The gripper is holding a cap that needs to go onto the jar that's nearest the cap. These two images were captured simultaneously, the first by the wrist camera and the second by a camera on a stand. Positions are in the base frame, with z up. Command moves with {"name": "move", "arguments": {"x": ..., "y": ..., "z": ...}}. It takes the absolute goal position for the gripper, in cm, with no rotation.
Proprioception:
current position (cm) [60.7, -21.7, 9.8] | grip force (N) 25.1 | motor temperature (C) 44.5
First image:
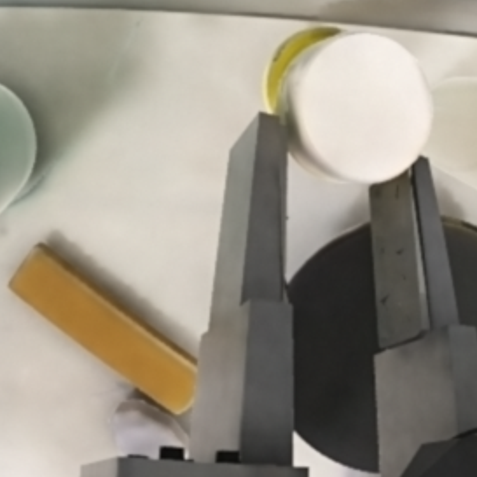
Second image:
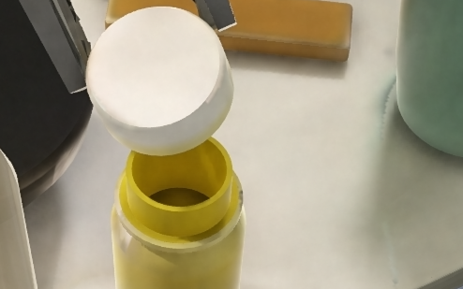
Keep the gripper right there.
{"name": "move", "arguments": {"x": 60.7, "y": -21.7, "z": 9.8}}
